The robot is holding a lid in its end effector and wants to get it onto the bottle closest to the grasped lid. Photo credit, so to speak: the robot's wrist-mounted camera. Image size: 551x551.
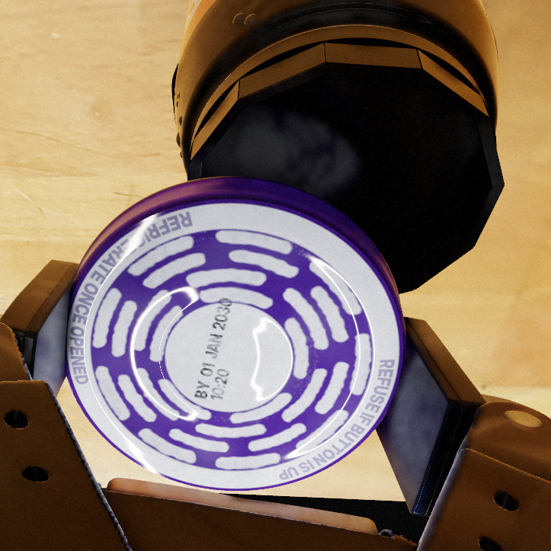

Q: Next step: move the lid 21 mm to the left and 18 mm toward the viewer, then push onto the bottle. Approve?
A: No. That move goes the wrong way. Swing the lid's rear end 2.2° to the left and 21.0° away from the viewer, pivoting on its leading end. Move the lid 21 mm to the right and 18 mm toward the viewer. Then guide it straight on.

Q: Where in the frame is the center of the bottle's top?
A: (336, 205)

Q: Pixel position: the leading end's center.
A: (229, 338)

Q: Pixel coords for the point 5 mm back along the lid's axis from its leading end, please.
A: (228, 350)

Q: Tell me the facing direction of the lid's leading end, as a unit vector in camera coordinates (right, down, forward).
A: [0.11, -0.46, 0.88]

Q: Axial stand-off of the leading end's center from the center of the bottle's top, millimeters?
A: 19 mm

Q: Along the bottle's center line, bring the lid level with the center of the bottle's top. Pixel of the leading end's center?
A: (233, 272)

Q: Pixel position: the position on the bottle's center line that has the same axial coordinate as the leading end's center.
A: (343, 274)
